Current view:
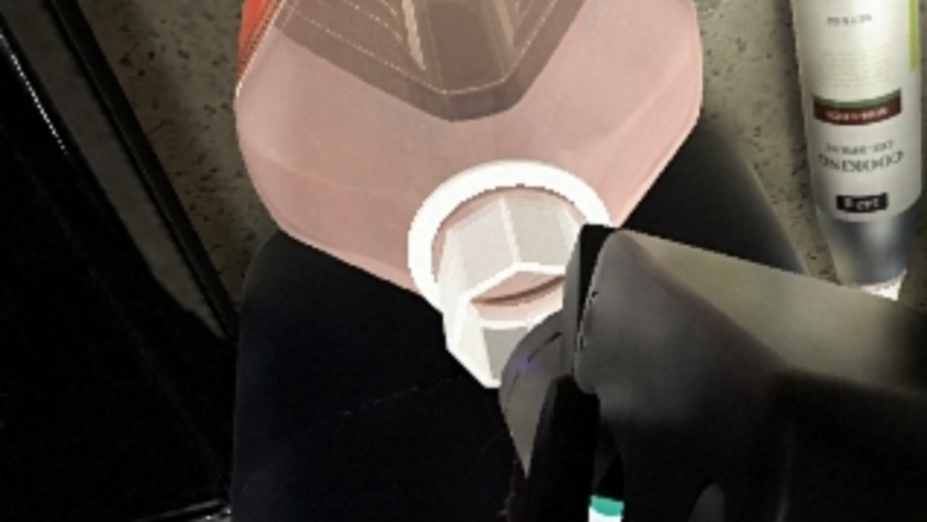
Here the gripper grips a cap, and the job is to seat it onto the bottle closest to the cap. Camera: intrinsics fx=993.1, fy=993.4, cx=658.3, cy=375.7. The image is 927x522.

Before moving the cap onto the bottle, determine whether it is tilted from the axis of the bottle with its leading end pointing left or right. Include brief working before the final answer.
Leading end at (605, 374)
10 mm back along its center line: (627, 421)
If it were straight, that would be at (620, 421)
The difference has a component of 6.5 px right
At about 7.23 px/mm, that's 6.5 / 7.23 = 0.9 mm
Its back end leans asin(0.9 / 10) = 5° that way, so its leading end points left
Answer: Left
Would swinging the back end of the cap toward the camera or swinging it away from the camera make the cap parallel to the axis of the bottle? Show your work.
Leading end at (605, 374)
10 mm back along its center line: (627, 421)
If it were straight, that would be at (620, 421)
The difference has a component of 2.3 px away from the camera
At about 5.0 px/mm, that's 2.3 / 5.0 = 0.5 mm
Its back end leans asin(0.5 / 10) = 3° that way, so its leading end points toward the camera
Answer: Toward
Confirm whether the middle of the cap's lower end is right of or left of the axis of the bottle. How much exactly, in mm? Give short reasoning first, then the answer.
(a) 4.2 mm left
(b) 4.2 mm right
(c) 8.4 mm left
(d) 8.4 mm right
Leading end at (605, 374), bottle at (533, 330)
Gap along the axis ≈ 8.8 mm
Pushed straight on, it lands at (593, 336)
Its miss has a component of 56.2 px right
Scale that way ≈ 6.7 px/mm
Offset = 56.2 / 6.7 = 8.4 mm
Answer: d
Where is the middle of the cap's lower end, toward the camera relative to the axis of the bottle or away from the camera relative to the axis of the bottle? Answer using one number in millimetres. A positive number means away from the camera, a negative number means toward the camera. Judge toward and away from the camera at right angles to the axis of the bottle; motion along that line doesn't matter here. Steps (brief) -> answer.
Leading end at (605, 374), bottle at (533, 330)
Gap along the axis ≈ 8.8 mm
Pushed straight on, it lands at (593, 336)
Its miss has a component of 22.0 px away from the camera
Scale that way ≈ 5.09 px/mm
Offset = 22.0 / 5.09 = 4.3 mm
Answer: 4.3
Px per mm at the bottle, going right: 6.8
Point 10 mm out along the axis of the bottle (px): (544, 374)
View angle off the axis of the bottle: 40°
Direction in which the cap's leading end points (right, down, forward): [-0.34, -0.66, 0.67]
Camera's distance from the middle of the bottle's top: 14.8 cm
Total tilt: 6°
